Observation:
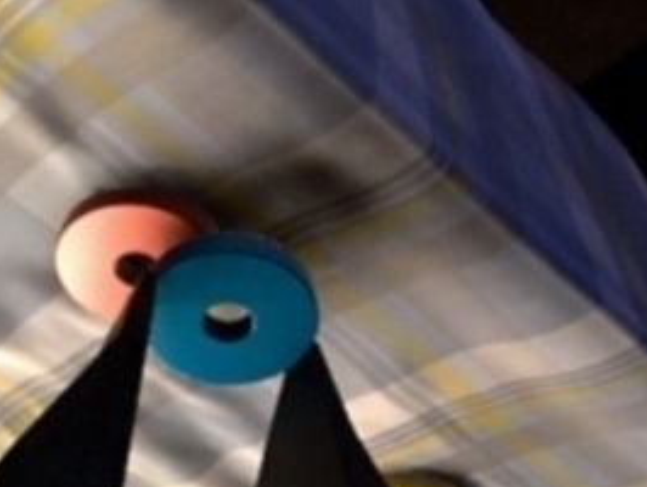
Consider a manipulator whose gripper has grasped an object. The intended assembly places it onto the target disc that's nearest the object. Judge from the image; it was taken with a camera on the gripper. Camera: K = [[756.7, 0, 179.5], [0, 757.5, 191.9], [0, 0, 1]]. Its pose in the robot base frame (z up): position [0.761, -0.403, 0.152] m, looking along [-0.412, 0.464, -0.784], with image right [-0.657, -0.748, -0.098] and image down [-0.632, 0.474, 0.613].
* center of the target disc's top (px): (138,270)
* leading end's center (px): (228,301)
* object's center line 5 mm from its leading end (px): (228,314)
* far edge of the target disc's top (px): (133,328)
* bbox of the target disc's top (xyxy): [54, 203, 223, 328]
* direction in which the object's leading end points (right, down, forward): [0.06, -0.55, 0.83]
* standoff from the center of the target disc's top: 6.2 mm
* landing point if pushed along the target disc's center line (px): (229,284)
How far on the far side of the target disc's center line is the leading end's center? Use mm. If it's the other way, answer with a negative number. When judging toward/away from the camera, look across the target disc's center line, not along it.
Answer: +0.6
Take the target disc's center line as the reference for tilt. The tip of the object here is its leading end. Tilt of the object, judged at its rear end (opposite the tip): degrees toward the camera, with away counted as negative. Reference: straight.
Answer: 5°
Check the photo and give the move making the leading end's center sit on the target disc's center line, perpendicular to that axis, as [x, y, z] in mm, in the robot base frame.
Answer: [18.0, 16.2, 0.0]
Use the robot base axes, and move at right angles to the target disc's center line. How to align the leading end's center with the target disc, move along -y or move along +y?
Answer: +y
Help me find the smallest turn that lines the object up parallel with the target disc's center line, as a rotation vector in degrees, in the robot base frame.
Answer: [-5, -2, 0]
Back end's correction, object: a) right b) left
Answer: b
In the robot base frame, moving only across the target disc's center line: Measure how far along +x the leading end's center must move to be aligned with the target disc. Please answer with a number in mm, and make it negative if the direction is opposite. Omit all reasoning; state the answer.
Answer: +18.0
